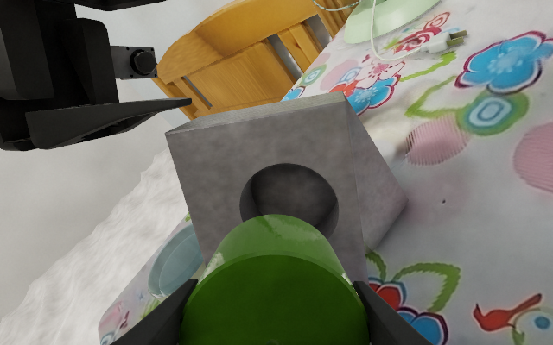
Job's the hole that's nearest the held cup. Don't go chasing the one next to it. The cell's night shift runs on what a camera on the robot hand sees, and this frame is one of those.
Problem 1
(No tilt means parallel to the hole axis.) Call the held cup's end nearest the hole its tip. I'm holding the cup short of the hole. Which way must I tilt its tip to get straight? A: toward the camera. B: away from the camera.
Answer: A
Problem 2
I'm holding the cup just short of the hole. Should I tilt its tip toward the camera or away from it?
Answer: Toward the camera.
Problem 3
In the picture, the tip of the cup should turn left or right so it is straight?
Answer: right
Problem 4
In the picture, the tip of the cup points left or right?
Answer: left
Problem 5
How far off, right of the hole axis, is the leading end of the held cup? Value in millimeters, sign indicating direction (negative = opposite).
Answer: 2
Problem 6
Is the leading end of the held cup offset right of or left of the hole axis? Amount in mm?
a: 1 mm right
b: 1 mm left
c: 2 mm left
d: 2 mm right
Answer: d
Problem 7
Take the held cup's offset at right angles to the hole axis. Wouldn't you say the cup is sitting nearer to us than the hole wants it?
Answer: No
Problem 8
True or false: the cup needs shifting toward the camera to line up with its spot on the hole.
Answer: True
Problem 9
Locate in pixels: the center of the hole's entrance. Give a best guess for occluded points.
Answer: [288, 210]
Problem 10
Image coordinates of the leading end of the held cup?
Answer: [274, 278]
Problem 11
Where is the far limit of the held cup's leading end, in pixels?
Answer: [260, 338]
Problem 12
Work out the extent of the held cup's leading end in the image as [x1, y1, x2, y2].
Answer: [210, 214, 339, 340]
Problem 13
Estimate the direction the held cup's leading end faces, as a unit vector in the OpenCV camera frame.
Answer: [0.00, -0.07, 1.00]
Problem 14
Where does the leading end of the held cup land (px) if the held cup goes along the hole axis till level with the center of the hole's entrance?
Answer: [288, 223]
